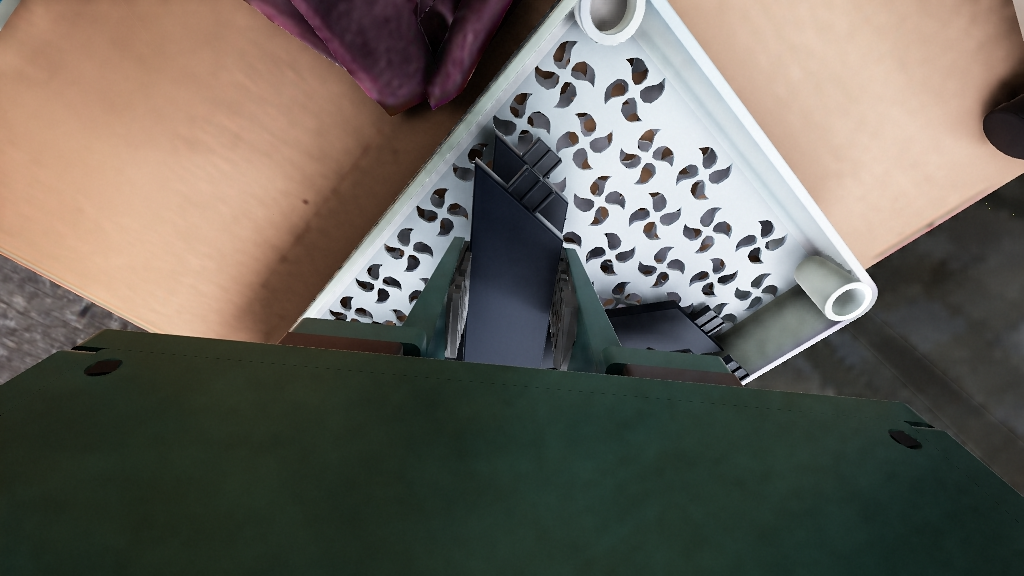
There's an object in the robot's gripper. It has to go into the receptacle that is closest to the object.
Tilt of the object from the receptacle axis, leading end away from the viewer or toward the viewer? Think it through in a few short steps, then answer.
If it were straight, the object would be seen about 48° from end-on
It's seen about 45° from end-on
Its back end leans 48 - 45 = 3° toward the viewer, so its leading end points away from the viewer
Answer: away
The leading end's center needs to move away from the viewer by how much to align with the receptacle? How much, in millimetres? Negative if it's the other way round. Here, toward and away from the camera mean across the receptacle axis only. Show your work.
Leading end at (497, 400), receptacle at (499, 380)
Gap along the axis ≈ 11.2 mm
Pushed straight in, it lands at (498, 382)
Its miss has a component of 2.4 px away from the viewer
Scale that way ≈ 1.52 px/mm
Offset = 2.4 / 1.52 = 1.6 mm
Answer: -1.6
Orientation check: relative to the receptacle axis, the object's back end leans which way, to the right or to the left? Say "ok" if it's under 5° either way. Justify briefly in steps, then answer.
Leading end at (497, 400)
10 mm back along its center line: (496, 417)
If it were straight, that would be at (497, 418)
The difference has a component of 0.3 px to the left
At about 2.31 px/mm, that's 0.3 / 2.31 = 0.1 mm
Its back end leans asin(0.1 / 10) = 1° that way, so its leading end points to the right
Answer: ok
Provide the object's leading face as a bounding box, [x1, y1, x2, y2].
[253, 133, 761, 545]
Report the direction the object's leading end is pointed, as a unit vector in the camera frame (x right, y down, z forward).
[0.01, -0.50, 0.86]
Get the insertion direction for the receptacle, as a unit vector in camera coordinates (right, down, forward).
[0.01, -0.55, 0.84]
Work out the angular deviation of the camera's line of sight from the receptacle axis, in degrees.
45°
